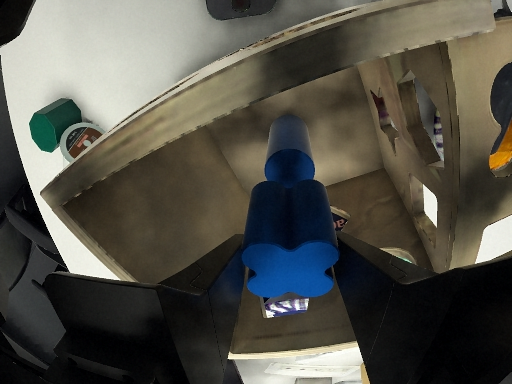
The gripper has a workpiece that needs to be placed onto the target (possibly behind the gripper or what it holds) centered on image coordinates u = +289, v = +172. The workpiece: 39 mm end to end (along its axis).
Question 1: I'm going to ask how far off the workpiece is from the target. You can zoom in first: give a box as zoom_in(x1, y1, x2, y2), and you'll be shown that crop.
zoom_in(170, 110, 400, 340)
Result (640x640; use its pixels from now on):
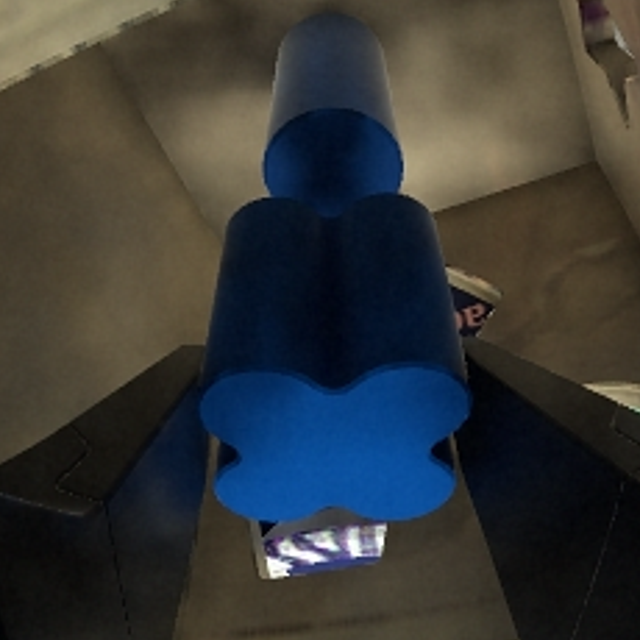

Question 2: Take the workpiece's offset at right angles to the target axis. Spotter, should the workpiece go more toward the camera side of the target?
Yes

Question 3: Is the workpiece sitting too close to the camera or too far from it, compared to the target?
Too far

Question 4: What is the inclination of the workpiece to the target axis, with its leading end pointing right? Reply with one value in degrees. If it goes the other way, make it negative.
-0.8

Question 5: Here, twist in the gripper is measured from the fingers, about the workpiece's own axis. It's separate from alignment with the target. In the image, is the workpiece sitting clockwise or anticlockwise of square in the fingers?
anticlockwise

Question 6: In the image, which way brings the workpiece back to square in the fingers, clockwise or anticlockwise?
clockwise

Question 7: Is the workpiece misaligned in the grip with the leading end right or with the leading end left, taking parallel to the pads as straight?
Right
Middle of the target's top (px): (333,173)
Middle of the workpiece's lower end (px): (332,278)
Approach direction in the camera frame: [0.10, -0.59, 0.80]
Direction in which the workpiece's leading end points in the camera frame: [0.09, -0.58, 0.81]
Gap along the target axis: 26.0 mm
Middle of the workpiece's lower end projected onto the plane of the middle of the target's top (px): (331,197)
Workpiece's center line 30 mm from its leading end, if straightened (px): (331,408)
